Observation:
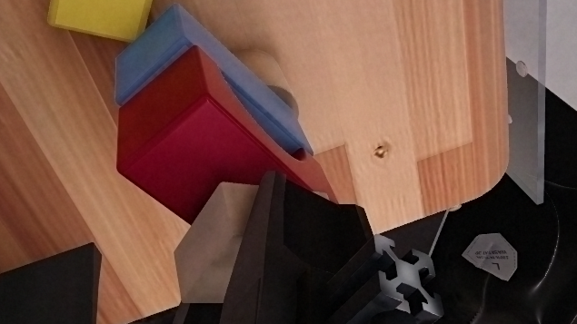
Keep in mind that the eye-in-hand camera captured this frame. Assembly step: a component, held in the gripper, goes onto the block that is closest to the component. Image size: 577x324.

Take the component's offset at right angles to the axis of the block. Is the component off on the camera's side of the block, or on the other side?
the other side

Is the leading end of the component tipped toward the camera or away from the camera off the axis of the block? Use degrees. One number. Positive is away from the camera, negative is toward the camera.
-15

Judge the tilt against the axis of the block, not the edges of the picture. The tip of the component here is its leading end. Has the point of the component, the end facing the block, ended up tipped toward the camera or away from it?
Toward the camera

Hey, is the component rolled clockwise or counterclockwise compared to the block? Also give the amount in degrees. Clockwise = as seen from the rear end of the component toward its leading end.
Counterclockwise, 27°

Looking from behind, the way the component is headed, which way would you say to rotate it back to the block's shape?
Clockwise.

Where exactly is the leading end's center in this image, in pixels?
(249,221)

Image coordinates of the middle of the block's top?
(243,201)

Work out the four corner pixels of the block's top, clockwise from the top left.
(114,172), (208,94), (351,226), (270,285)

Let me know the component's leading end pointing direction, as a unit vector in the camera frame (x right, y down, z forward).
[-0.26, -0.70, 0.67]

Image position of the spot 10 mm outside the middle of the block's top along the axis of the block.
(250,229)

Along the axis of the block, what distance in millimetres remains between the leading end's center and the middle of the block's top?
6.0 mm

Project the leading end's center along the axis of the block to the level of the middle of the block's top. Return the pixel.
(245,206)

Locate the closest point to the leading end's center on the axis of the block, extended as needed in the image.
(247,217)
